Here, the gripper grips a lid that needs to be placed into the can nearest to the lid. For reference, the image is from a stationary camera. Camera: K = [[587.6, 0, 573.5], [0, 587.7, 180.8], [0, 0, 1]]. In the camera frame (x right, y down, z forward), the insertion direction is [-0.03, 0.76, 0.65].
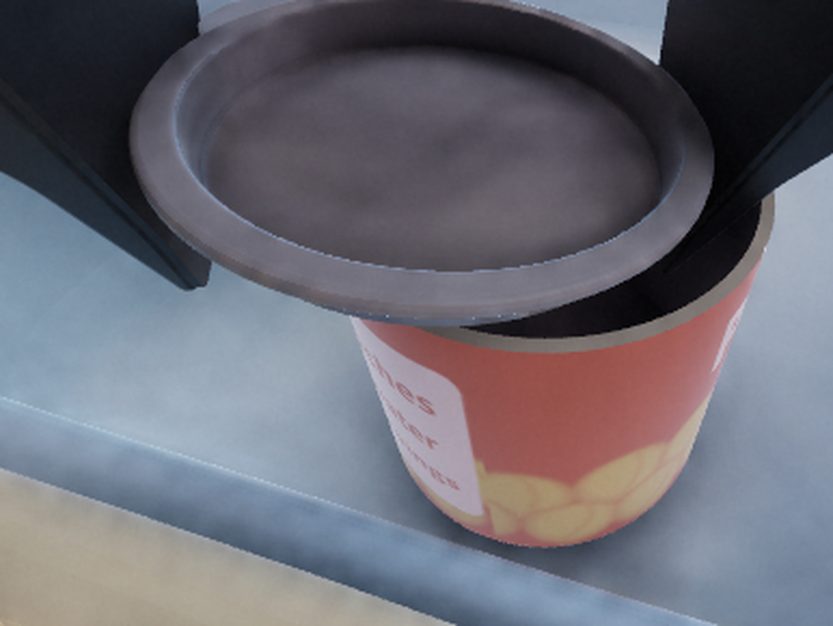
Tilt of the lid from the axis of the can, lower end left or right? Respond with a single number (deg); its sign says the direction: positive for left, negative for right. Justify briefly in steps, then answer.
Lower end at [450, 149]
10 mm back along its center line: [454, 83]
If it were straight, that would be at [441, 83]
The difference has a component of 12.1 px right
At about 8.34 px/mm, that's 12.1 / 8.34 = 1.5 mm
Its upper end leans asin(1.5 / 10) = 9° that way, so its lower end points left
Answer: 9
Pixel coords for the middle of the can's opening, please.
[548, 165]
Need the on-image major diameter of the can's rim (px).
429
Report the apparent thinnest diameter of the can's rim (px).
280
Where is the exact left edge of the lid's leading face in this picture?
[209, 135]
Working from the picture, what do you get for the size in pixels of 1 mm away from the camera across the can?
4.5
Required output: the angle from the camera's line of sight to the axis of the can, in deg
51
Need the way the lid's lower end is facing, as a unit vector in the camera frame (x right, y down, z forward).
[-0.17, 0.77, 0.61]
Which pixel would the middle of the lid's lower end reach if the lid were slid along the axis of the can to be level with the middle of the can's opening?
[454, 175]
